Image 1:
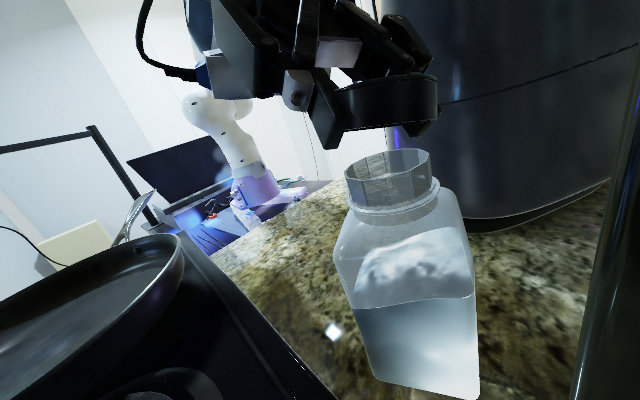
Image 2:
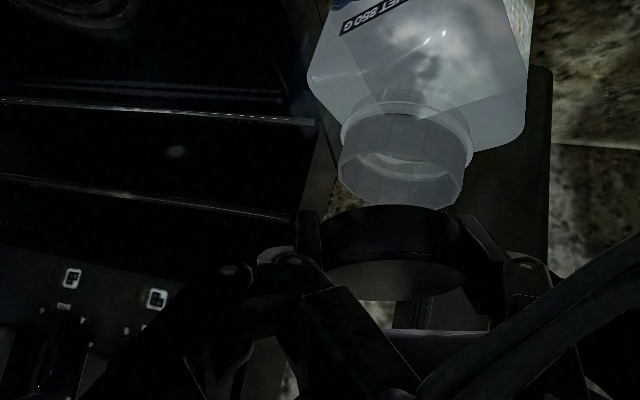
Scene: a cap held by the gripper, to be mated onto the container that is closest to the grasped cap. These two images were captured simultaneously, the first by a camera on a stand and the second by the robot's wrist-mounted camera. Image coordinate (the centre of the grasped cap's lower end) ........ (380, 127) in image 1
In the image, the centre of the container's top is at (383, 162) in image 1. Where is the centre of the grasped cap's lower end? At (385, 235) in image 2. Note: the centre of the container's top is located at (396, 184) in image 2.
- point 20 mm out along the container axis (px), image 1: (376, 129)
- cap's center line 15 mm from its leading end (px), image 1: (379, 97)
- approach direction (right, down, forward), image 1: [0.29, 0.88, 0.38]
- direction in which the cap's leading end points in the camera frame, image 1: [0.11, 0.96, 0.25]
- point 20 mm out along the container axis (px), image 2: (387, 230)
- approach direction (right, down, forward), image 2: [0.25, -0.88, 0.40]
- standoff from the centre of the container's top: 21.1 mm
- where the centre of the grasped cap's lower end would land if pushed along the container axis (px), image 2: (395, 188)
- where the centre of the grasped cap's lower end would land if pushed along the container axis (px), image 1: (387, 163)
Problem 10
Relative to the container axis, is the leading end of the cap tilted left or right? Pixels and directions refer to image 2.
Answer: left
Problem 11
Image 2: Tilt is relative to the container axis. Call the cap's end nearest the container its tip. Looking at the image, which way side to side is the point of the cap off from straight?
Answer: Left
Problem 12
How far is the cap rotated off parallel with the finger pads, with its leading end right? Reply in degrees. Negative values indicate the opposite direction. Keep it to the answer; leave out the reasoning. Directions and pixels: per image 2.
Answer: 0
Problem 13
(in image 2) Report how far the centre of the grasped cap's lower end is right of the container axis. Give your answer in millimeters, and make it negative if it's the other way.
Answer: -0.2
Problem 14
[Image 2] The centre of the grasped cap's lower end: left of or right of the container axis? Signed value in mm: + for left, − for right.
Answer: 0.2
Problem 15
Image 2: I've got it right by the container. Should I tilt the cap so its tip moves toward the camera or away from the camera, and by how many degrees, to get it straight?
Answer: Tip toward the camera, 2°
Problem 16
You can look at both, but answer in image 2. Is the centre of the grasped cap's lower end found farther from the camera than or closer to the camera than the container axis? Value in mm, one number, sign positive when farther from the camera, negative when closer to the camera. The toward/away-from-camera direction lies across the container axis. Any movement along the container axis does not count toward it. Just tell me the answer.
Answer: 3.1
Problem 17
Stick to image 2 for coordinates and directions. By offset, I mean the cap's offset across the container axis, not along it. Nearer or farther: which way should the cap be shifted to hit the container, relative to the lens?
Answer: Nearer
